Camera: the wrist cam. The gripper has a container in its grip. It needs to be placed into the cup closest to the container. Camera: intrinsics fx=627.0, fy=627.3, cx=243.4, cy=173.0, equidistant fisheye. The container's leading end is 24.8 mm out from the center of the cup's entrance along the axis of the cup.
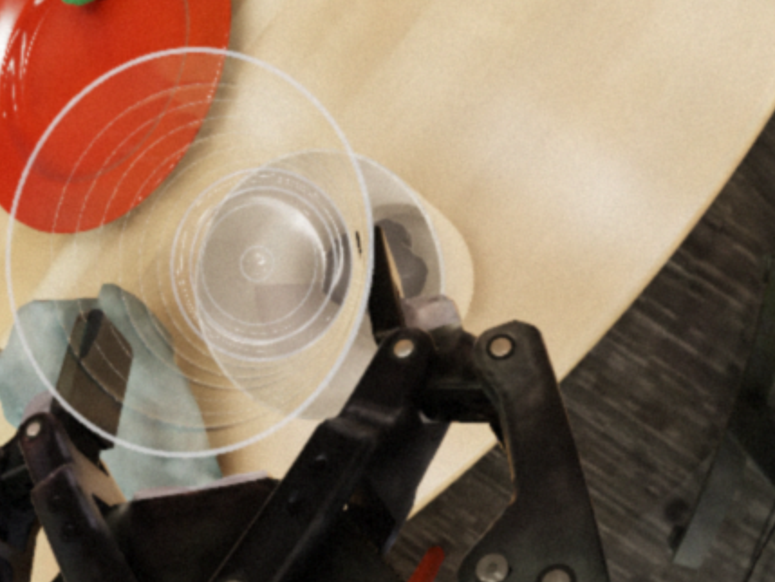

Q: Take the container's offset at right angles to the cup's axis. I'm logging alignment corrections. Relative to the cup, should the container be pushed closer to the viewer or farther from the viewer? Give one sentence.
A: It should be pushed closer to the viewer.

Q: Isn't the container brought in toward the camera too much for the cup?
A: No

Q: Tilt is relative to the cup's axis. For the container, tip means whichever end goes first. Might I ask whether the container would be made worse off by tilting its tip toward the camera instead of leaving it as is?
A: No

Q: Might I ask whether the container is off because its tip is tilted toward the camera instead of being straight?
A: No

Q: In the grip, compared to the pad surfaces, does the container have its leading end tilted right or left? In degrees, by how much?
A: 2.8° right

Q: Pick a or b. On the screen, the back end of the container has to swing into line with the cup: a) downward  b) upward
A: a

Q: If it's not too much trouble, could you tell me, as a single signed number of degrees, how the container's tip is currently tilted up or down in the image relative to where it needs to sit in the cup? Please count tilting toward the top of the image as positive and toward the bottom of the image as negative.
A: -2.4°
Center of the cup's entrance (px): x=308, y=284
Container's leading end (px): x=260, y=264
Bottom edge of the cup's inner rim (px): x=306, y=415
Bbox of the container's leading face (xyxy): [178, 173, 352, 357]
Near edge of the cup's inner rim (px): x=441, y=283
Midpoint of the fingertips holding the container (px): x=233, y=270
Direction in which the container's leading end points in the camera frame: [0.37, 0.19, 0.91]
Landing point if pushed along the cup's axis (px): x=293, y=266
